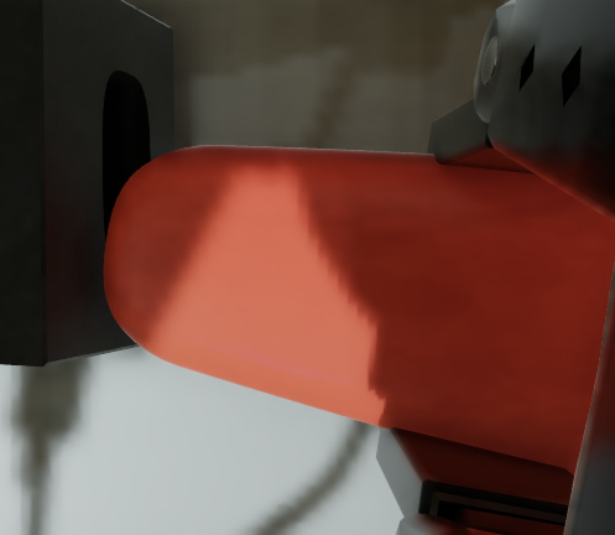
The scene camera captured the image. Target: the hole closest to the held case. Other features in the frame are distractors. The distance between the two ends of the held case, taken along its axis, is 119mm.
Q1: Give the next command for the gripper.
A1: Swing the held case's tail end 10° toward the top of the picture, pivoting on its leading end. Move the held case 11.8 mm toward the top of the picture and 13.0 mm further from the camera. Then slide it straight in.
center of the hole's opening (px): (128,174)
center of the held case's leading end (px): (115,242)
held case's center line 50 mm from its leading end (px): (415,294)
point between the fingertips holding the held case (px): (472,301)
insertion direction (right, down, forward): [-0.89, 0.01, 0.45]
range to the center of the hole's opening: 15.7 cm
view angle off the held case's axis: 62°
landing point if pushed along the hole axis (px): (95,242)
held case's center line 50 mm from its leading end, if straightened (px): (418,234)
